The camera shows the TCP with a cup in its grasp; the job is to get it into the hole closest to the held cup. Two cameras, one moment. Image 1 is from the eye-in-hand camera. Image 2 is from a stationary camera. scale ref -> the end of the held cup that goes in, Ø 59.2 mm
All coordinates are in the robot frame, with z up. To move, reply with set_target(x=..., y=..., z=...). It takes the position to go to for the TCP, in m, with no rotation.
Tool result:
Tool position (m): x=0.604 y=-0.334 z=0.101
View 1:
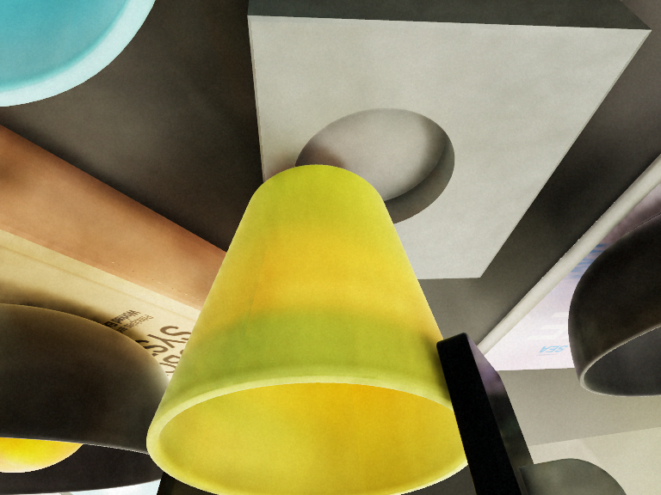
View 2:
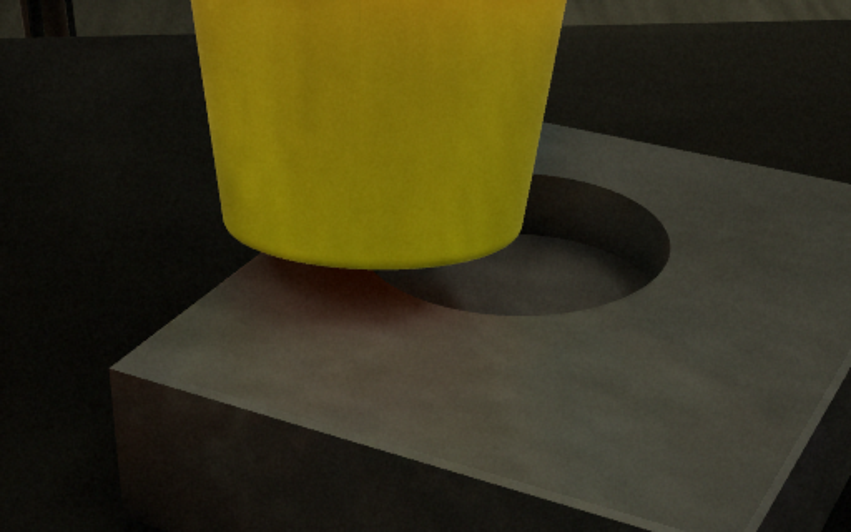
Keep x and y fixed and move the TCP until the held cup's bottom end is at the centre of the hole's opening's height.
set_target(x=0.604, y=-0.334, z=0.095)
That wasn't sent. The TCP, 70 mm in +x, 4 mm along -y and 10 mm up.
set_target(x=0.674, y=-0.338, z=0.111)
